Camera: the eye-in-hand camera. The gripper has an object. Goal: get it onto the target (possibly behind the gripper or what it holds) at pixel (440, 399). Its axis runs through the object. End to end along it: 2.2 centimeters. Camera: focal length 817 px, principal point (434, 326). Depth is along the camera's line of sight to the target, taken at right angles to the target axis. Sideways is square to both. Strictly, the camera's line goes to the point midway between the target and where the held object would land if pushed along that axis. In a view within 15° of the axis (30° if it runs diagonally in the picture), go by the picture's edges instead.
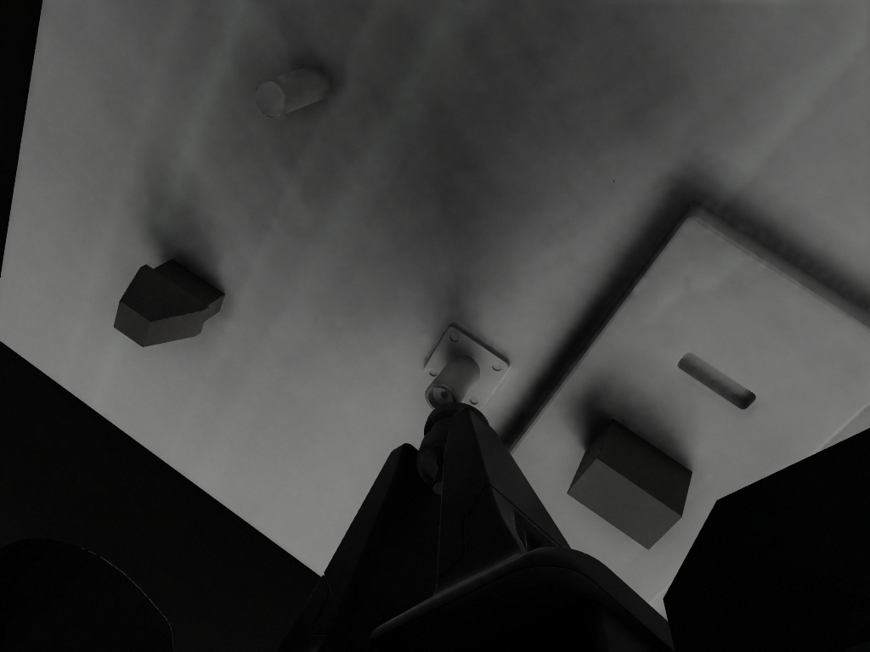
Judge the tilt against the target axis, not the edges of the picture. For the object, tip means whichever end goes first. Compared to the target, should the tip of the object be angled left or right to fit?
Right.
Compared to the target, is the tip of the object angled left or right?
Left.
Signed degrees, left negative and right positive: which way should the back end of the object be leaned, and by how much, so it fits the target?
-10°
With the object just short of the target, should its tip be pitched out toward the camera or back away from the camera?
Out toward the camera
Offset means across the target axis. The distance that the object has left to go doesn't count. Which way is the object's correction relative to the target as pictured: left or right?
Left
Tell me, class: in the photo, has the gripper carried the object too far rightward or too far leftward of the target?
It has carried it too far rightward.
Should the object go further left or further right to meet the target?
left
